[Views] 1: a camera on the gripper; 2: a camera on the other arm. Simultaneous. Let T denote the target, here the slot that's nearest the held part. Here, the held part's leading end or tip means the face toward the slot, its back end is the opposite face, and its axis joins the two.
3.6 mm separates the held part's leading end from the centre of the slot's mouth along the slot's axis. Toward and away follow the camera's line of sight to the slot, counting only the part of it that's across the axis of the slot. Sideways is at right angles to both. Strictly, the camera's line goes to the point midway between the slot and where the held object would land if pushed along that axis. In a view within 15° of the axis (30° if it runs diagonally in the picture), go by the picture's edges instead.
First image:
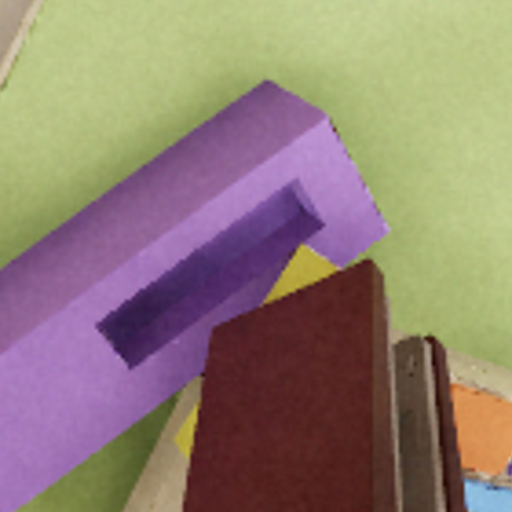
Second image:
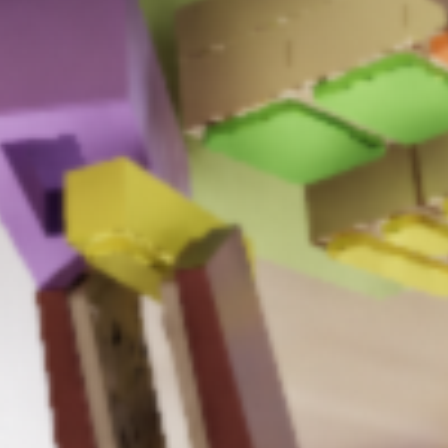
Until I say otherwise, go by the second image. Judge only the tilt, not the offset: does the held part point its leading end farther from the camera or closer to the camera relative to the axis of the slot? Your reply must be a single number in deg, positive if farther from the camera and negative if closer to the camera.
+3

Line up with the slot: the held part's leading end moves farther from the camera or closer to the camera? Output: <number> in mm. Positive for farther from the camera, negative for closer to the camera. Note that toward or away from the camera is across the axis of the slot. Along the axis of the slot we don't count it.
+0.2

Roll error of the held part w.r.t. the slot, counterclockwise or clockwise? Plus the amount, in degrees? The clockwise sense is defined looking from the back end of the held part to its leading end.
22° counterclockwise

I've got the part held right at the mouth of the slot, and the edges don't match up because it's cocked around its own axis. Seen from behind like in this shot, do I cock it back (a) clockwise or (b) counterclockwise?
a

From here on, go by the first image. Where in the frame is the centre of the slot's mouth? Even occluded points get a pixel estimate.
x=212, y=274

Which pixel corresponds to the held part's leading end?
x=257, y=354

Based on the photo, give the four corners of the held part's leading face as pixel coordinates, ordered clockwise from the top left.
x=301, y=243, x=341, y=268, x=216, y=458, x=173, y=440

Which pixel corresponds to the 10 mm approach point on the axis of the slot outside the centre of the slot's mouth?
x=241, y=305

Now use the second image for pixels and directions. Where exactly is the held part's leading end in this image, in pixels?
x=162, y=208

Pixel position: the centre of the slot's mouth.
x=59, y=189

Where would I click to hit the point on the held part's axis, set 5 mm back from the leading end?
x=163, y=244

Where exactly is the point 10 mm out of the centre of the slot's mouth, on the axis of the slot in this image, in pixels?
x=60, y=262

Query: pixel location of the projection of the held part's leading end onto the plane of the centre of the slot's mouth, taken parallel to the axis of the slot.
x=161, y=182

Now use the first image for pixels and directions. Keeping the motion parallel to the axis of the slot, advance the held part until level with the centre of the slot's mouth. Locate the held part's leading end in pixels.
x=247, y=342

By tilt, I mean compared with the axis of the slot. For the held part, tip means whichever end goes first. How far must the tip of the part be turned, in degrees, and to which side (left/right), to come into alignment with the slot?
3 degrees, right

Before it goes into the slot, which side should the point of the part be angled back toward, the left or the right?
It should be angled back toward the right.
